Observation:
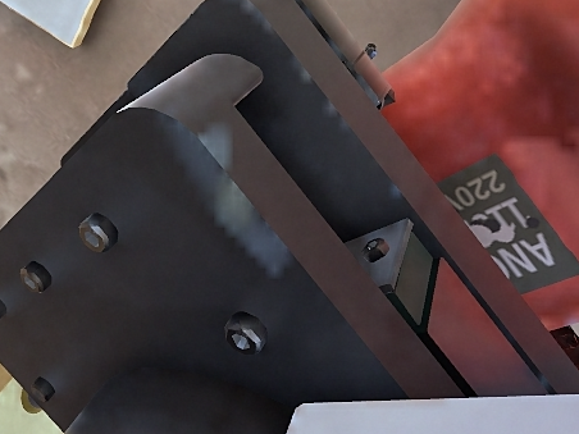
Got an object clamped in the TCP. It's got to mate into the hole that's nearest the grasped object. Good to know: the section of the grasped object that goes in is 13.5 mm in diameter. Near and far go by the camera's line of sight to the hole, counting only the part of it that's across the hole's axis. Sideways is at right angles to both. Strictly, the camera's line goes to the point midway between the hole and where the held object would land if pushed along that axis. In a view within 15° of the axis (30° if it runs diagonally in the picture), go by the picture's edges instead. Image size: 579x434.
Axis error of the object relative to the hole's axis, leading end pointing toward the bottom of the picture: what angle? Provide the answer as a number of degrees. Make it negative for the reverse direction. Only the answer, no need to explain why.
12
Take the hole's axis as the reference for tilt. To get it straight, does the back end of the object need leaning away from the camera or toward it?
Away from the camera
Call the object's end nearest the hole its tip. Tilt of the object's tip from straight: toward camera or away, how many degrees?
Away, 11°
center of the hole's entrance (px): (36, 394)
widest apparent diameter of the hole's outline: 39 px
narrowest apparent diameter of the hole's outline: 29 px
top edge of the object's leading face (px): (40, 380)
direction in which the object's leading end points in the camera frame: [-0.67, 0.50, 0.55]
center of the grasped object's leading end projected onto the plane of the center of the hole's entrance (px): (37, 394)
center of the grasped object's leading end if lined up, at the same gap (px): (38, 394)
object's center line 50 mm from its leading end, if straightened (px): (120, 394)
